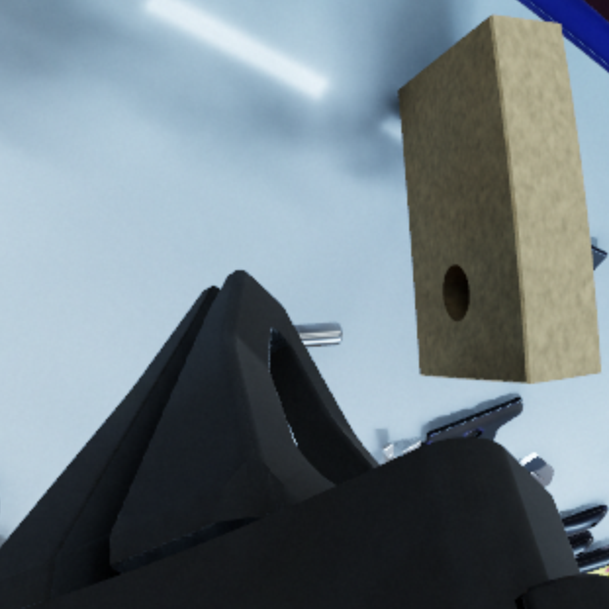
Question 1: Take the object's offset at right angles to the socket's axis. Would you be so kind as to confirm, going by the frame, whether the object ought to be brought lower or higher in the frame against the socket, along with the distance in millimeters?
Higher, 7.1 mm

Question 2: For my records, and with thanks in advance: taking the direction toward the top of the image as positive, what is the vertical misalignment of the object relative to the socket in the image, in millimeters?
-7.1 mm
